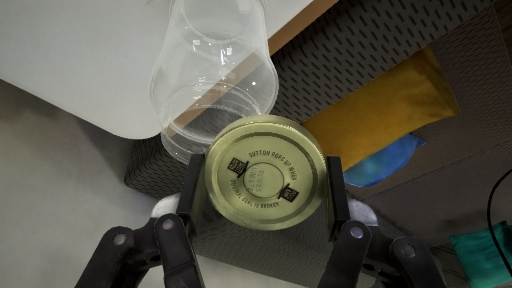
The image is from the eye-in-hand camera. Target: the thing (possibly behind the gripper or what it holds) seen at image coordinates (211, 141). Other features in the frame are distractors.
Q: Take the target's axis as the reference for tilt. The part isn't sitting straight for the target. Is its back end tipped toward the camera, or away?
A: Toward
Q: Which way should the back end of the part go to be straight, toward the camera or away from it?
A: Away from the camera, by 26°.
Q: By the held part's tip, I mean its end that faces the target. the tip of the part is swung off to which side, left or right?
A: right
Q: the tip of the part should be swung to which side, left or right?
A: left
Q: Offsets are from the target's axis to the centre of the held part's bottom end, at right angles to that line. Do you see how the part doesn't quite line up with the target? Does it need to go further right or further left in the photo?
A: It needs to go further left.
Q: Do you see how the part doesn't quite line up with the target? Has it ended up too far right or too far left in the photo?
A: It's ended up too far right.
